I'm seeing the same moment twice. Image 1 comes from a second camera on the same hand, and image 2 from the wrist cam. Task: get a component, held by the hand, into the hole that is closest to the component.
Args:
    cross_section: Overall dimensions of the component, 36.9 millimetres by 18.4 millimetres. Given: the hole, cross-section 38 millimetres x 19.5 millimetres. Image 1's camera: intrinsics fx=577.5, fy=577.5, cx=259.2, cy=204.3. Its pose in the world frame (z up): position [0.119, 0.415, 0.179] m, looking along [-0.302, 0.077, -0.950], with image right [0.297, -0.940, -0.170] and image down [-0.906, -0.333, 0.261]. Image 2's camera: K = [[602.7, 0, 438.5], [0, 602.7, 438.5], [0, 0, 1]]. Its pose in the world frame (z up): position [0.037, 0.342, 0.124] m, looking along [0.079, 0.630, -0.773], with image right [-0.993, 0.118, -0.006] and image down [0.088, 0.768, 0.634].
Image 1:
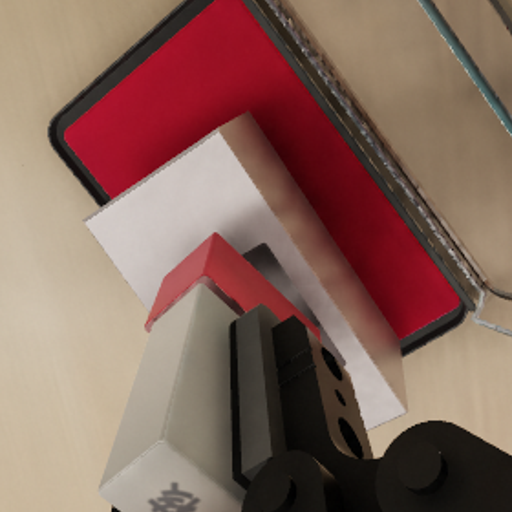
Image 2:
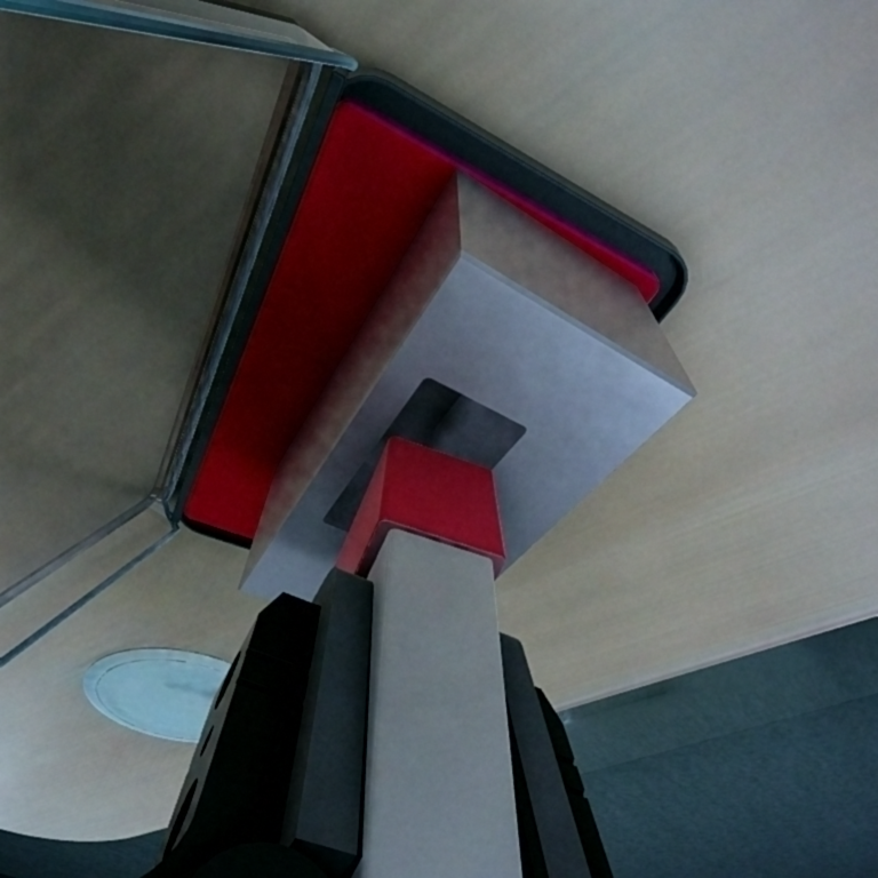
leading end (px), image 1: (242, 305)
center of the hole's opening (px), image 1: (274, 321)
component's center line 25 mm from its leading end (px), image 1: (236, 367)
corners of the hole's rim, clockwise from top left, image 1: (201, 278), (264, 241), (348, 364), (283, 396)
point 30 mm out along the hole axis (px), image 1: (253, 388)
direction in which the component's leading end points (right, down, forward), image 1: [0.03, -0.34, 0.94]
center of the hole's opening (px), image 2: (418, 478)
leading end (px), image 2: (403, 534)
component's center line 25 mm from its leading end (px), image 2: (395, 647)
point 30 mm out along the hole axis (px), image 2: (411, 630)
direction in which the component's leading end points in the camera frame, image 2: [-0.01, -0.50, 0.87]
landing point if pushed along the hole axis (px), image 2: (404, 514)
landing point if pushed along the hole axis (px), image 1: (246, 297)
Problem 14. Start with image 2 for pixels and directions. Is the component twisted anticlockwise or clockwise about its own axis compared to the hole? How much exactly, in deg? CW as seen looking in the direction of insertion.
9° anticlockwise
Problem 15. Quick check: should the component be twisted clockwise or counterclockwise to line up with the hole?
clockwise
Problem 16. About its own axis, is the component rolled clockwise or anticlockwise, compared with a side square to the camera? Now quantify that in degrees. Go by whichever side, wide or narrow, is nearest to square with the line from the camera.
18° clockwise
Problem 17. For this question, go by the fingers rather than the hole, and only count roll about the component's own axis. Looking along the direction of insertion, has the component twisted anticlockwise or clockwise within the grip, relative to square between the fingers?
anticlockwise
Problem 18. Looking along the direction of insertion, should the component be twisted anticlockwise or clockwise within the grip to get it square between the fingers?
clockwise
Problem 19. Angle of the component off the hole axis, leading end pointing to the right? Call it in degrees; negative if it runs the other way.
0
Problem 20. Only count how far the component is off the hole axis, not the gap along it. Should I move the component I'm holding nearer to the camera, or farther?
I should move it nearer.
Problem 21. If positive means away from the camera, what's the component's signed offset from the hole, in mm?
+9 mm
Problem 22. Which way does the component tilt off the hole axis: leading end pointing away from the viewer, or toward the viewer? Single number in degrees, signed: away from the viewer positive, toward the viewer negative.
9
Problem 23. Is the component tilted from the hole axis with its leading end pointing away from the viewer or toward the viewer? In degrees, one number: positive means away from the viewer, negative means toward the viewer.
9
